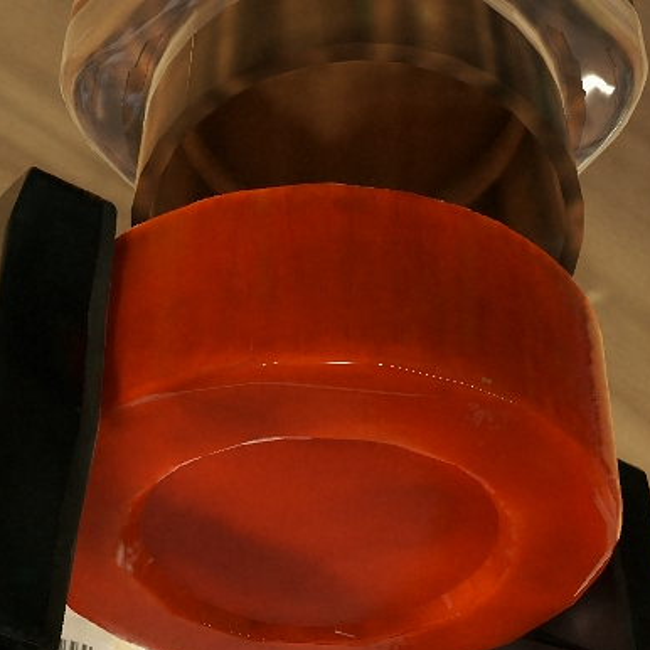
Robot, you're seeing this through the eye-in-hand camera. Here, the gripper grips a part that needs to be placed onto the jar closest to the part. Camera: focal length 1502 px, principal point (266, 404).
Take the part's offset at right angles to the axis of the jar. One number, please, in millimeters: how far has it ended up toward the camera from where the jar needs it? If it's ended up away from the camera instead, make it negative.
-4.1 mm

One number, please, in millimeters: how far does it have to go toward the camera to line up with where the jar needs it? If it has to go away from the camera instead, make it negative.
+4.1 mm

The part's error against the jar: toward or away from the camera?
Away

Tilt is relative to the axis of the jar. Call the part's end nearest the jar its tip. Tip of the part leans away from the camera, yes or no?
No

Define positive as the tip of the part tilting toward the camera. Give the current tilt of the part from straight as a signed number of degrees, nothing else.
9

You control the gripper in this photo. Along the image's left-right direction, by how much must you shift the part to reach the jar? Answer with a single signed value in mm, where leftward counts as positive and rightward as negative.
-3.3 mm
